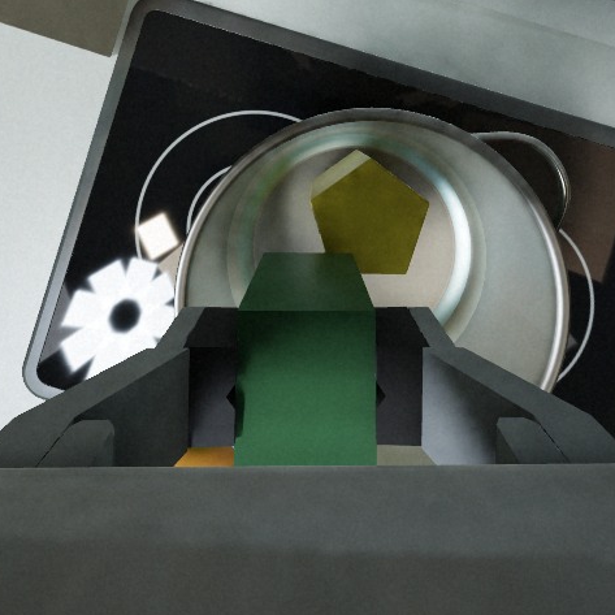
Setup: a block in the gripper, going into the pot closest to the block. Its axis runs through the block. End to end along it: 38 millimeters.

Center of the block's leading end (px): [307, 318]
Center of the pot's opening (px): [372, 307]
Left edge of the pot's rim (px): [184, 333]
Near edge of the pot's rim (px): [346, 119]
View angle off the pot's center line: 29°
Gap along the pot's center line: 4.1 mm
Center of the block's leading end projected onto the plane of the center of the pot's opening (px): [308, 310]

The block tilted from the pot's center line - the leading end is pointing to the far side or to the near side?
Far side

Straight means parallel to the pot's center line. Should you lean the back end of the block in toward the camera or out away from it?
away

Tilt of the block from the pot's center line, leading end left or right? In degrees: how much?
1° left

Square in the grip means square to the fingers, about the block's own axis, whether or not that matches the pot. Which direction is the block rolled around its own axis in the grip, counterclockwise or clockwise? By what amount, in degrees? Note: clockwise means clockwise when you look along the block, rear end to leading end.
0°

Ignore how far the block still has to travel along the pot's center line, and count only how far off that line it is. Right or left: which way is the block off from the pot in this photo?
It's off to the left.

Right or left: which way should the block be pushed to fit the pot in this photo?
It should be pushed to the right.
